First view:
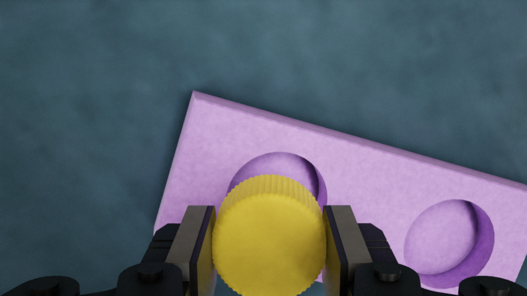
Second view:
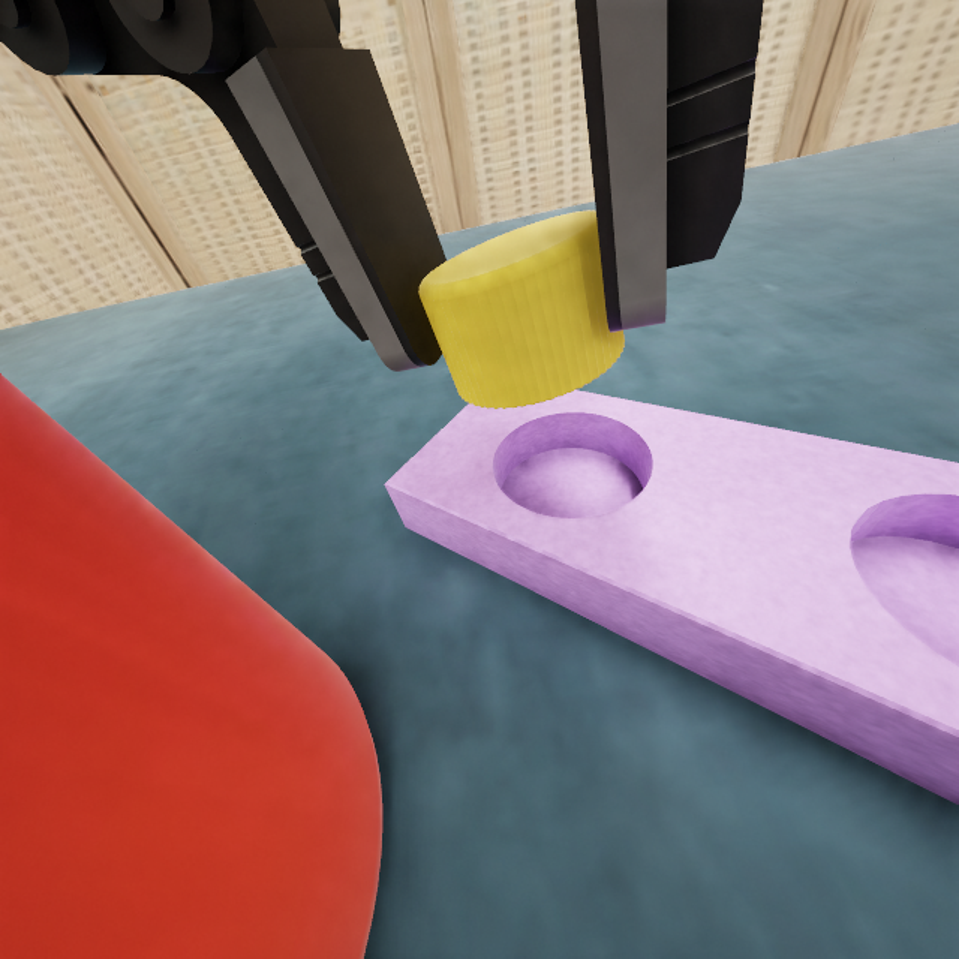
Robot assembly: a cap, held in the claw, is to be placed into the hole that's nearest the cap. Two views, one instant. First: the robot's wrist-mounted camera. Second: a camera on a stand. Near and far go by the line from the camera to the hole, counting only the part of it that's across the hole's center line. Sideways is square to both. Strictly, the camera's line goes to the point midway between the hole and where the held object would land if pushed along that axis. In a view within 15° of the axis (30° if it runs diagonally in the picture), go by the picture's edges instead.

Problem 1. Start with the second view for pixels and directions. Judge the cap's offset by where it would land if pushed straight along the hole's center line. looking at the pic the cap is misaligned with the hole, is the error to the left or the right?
to the left
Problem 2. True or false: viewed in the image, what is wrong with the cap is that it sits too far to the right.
False
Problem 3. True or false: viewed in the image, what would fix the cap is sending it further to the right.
True
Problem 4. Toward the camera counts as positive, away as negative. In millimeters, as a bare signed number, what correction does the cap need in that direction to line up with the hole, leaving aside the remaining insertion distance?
1.9
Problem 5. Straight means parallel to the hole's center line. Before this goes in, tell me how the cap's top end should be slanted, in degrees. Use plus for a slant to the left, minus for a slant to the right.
-10°
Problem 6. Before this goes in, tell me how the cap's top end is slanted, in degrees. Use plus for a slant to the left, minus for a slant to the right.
+10°
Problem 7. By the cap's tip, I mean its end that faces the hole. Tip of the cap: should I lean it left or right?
Left.
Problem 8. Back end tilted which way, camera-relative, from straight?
Away from the camera.
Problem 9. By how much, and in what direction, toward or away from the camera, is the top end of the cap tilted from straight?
4° away from the camera
